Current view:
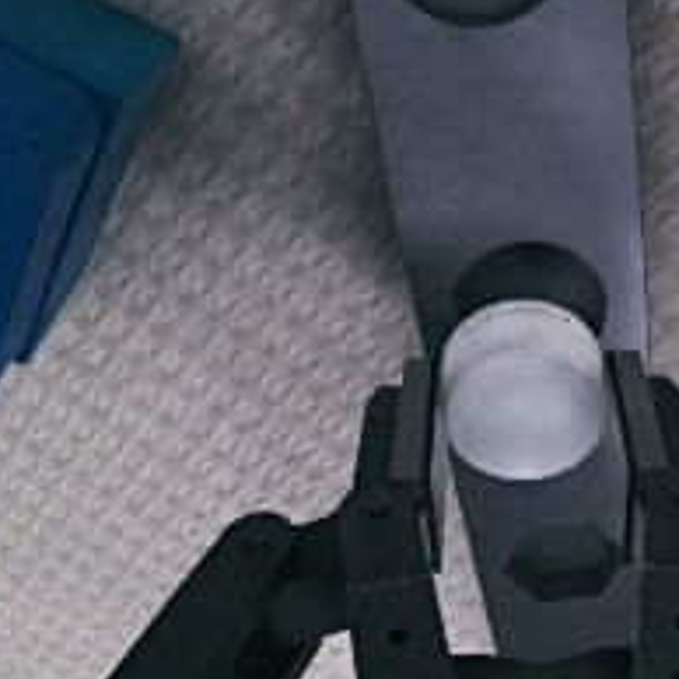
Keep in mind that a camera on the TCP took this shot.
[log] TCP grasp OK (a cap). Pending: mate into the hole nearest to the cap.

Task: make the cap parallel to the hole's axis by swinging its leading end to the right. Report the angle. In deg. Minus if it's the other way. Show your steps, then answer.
Leading end at [521, 366]
10 mm back along its center line: [523, 396]
If it were straight, that would be at [523, 395]
The difference has a component of 0.6 px to the left
At about 5.14 px/mm, that's 0.6 / 5.14 = 0.1 mm
Its tail end leans asin(0.1 / 10) = 1° that way, so its leading end points to the right
Final answer: -1

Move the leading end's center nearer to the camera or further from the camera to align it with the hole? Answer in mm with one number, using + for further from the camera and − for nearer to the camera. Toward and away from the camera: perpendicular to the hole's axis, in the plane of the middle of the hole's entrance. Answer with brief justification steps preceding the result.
Leading end at [521, 366], hole at [528, 311]
Gap along the axis ≈ 9.5 mm
Pushed straight in, it lands at [520, 340]
Its miss has a component of 28.3 px further from the camera
Scale that way ≈ 4.02 px/mm
Offset = 28.3 / 4.02 = 7.0 mm
Final answer: -7.0

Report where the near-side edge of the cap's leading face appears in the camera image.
[516, 299]

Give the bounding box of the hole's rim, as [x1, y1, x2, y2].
[449, 241, 607, 375]

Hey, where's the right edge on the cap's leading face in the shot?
[600, 361]

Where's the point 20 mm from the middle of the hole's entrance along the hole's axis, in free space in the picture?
[533, 366]

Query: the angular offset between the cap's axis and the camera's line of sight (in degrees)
35°

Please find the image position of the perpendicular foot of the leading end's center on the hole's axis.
[530, 336]

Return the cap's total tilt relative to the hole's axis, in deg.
1°
